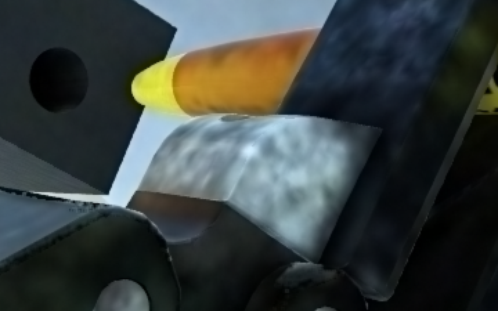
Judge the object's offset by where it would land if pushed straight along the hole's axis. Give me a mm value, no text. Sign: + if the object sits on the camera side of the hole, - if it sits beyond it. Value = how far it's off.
-1.9

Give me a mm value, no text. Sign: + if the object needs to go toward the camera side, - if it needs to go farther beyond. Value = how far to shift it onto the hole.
1.9

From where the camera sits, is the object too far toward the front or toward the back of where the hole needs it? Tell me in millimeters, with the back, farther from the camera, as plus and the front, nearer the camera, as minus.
+1.9 mm

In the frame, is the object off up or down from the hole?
down

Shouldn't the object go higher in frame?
Yes

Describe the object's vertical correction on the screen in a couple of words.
Move it up
